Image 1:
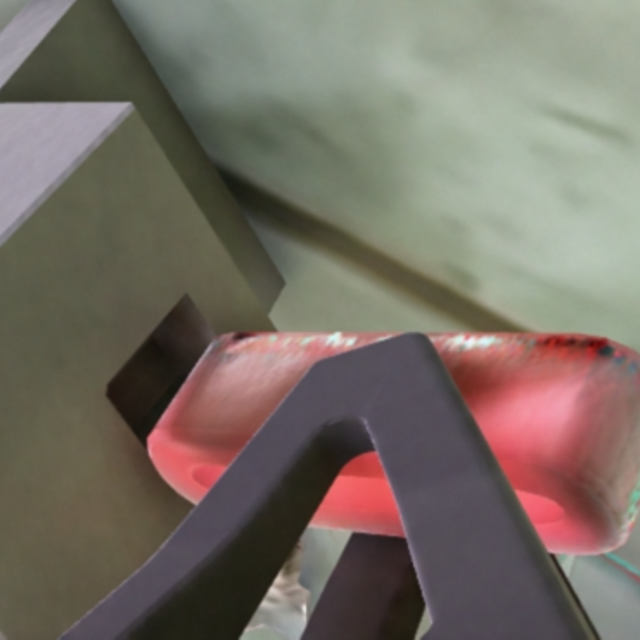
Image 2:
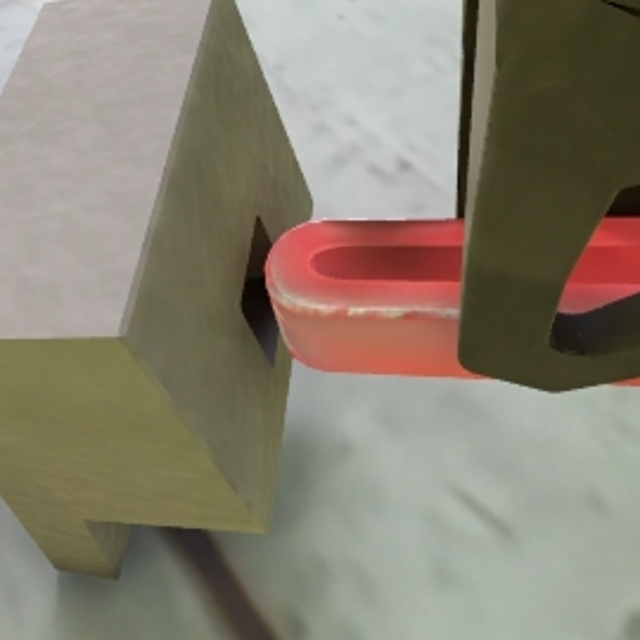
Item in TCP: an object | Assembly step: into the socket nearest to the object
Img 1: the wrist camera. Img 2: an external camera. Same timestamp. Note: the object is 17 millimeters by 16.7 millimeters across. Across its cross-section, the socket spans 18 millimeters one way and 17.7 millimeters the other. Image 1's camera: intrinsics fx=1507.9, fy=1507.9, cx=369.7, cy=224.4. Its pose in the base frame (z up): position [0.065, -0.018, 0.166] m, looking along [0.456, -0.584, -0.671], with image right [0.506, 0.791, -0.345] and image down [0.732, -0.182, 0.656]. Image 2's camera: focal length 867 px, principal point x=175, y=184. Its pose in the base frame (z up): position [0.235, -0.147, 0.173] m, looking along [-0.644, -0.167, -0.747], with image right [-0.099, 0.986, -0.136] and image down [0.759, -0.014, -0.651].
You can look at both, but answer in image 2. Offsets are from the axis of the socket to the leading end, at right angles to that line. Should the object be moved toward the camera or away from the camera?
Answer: away from the camera

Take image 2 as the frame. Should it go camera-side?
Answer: No.

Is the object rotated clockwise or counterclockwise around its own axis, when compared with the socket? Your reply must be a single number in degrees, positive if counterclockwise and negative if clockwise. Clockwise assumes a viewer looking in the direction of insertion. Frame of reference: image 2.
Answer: 1.2

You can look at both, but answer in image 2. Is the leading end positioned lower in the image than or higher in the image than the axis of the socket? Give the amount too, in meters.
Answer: Lower, 0.0004 m

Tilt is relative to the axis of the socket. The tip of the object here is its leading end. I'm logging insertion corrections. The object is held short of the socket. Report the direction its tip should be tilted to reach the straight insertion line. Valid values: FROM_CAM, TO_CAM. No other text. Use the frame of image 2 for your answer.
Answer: FROM_CAM

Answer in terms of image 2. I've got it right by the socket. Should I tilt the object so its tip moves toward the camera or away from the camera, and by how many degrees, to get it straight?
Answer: Tip away from the camera, 6.2°

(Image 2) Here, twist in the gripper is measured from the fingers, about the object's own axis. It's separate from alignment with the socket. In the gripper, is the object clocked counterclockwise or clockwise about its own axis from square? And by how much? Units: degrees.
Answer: Counterclockwise, 1.1 degrees

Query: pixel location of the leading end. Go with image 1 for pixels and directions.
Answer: x=188, y=425

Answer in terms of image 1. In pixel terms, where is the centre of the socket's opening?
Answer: x=179, y=388

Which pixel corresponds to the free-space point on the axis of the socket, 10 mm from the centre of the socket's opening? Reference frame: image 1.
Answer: x=231, y=398

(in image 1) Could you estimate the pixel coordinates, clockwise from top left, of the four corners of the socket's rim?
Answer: x=186, y=291, x=250, y=387, x=173, y=485, x=102, y=390

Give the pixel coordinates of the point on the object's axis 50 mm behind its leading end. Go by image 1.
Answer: x=518, y=443

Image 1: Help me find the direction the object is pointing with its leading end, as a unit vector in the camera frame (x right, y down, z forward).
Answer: [-0.79, 0.04, 0.61]

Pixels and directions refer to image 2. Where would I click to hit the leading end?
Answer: x=273, y=293

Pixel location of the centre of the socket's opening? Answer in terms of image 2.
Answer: x=265, y=291

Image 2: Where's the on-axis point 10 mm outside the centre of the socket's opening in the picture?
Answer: x=327, y=288

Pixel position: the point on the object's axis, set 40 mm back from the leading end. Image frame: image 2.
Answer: x=558, y=298

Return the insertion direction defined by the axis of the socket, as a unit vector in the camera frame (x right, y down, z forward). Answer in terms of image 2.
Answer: [-0.91, 0.08, 0.40]

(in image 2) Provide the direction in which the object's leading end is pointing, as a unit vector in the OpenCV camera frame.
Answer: [-0.95, 0.02, 0.31]

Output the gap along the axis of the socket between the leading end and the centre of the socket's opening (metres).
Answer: 0.0027 m

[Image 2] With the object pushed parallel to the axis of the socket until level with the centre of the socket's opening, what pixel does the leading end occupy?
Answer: x=256, y=294

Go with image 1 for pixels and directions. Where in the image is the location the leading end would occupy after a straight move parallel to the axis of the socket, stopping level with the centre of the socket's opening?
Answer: x=175, y=422
